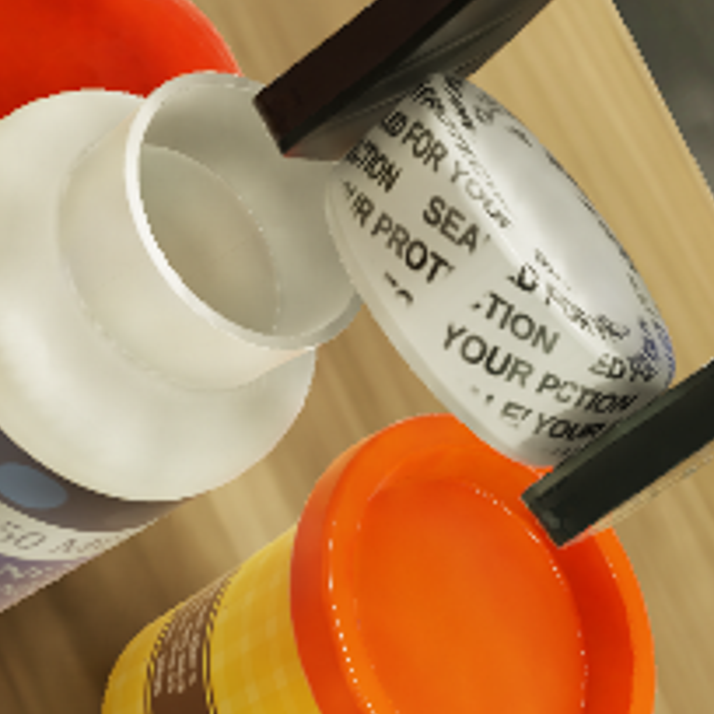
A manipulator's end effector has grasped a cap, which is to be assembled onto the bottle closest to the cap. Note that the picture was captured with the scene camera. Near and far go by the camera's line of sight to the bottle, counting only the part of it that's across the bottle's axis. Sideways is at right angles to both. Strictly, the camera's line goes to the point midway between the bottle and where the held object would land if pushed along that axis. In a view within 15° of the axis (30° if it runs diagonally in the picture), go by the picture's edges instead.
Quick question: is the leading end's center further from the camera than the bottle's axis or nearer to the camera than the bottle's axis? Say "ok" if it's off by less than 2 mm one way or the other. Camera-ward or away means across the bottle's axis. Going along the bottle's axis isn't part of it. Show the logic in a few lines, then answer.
Leading end at x=440, y=325, bottle at x=253, y=208
Gap along the axis ≈ 8.8 mm
Pushed straight on, it lands at x=387, y=356
Its miss has a component of 33.3 px further from the camera
Scale that way ≈ 6.75 px/mm
Offset = 33.3 / 6.75 = 4.9 mm
So: Further
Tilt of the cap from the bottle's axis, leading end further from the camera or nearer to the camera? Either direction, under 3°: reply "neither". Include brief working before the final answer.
If it were straight, the cap would be seen about 47° from end-on
It's seen about 74° from end-on
Its rear end leans 74 - 47 = 27° further from the camera, so its leading end points nearer to the camera
So: Nearer
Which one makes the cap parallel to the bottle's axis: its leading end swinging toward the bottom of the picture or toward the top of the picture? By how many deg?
6° up
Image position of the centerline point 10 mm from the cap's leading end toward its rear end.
x=513, y=266
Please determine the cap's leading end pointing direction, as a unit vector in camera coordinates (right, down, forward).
[-0.77, 0.60, 0.21]
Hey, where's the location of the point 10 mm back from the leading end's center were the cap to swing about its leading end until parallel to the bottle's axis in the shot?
x=502, y=288
